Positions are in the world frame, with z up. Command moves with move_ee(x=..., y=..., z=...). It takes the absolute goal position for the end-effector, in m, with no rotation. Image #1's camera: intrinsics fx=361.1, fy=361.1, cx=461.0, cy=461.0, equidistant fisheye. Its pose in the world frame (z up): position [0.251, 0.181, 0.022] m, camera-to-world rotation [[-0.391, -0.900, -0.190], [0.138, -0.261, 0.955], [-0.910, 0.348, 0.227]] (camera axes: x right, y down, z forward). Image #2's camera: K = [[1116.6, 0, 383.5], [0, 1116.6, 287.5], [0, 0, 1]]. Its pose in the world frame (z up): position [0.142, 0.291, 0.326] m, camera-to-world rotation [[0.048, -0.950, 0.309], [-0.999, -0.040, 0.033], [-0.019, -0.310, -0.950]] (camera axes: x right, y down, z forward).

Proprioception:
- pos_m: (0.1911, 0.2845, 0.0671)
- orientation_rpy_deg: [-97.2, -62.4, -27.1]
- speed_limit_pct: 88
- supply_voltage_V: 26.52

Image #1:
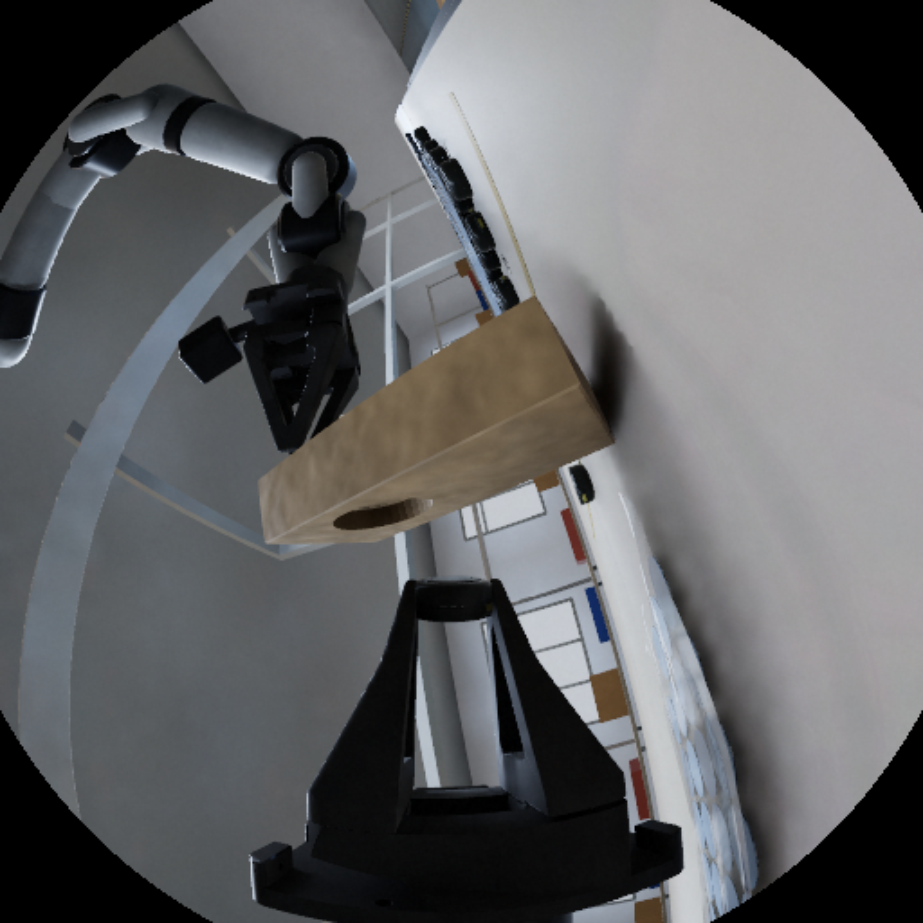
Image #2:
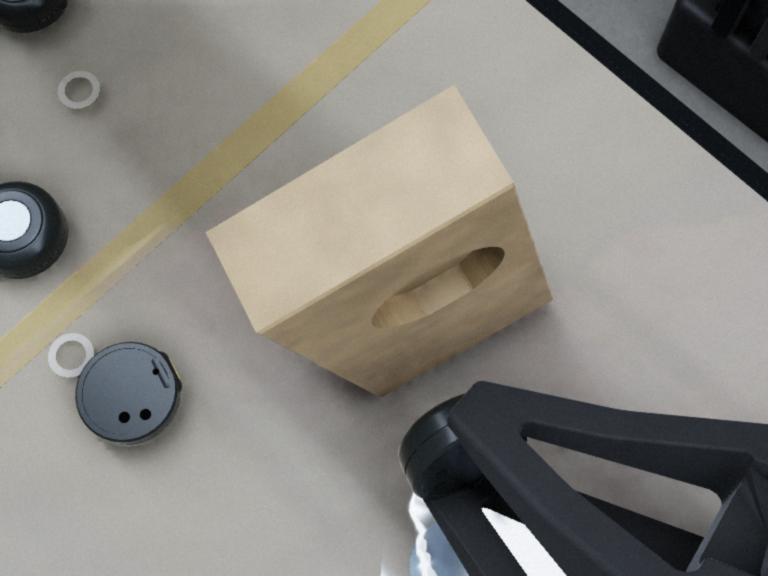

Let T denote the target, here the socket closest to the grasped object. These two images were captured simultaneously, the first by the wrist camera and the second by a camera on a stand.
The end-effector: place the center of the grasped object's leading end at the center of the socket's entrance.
move_ee(x=0.2190, y=0.2878, z=0.0808)
